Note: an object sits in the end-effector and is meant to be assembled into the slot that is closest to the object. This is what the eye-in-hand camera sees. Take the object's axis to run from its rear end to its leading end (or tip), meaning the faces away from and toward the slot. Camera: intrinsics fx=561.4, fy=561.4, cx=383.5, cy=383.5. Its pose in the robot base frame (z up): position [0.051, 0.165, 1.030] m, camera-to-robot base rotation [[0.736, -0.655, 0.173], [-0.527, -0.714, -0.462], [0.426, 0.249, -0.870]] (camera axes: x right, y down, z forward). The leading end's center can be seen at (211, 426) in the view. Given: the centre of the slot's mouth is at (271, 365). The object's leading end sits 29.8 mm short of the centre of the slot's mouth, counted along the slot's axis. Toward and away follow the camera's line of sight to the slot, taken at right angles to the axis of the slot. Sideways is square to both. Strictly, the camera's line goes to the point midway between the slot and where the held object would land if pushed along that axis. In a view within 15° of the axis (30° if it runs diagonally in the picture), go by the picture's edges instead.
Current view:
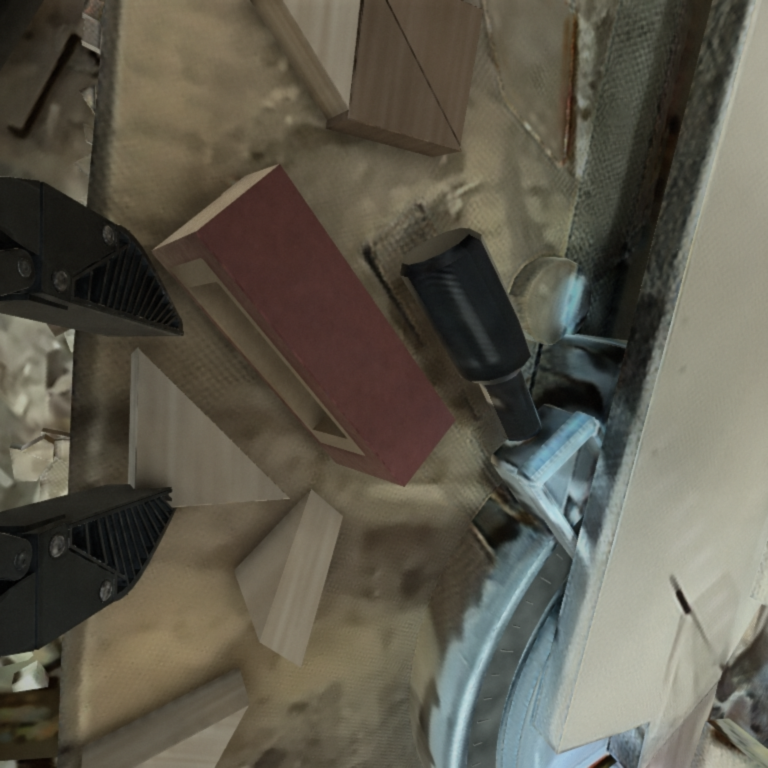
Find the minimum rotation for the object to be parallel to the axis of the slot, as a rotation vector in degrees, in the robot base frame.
[0, 1, 1]
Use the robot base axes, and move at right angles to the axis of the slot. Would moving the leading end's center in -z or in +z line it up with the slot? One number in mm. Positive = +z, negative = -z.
2.4
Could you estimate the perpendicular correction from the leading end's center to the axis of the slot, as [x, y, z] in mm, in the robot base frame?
[0.6, 1.1, 2.4]
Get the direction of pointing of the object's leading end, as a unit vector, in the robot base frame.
[0.97, -0.01, -0.23]
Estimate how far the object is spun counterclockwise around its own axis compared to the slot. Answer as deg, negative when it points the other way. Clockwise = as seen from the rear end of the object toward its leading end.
10
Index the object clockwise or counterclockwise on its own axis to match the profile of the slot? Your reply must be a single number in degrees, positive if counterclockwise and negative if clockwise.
-10
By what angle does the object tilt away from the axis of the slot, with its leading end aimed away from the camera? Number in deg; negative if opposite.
-1
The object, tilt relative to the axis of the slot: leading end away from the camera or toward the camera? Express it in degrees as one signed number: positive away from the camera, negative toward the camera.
-1
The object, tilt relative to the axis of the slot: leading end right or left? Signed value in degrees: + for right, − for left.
1
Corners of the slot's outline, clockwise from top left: (189, 287), (217, 281), (348, 439), (312, 429)
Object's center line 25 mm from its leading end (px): (155, 480)
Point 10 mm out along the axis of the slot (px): (252, 384)
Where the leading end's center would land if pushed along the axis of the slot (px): (270, 367)
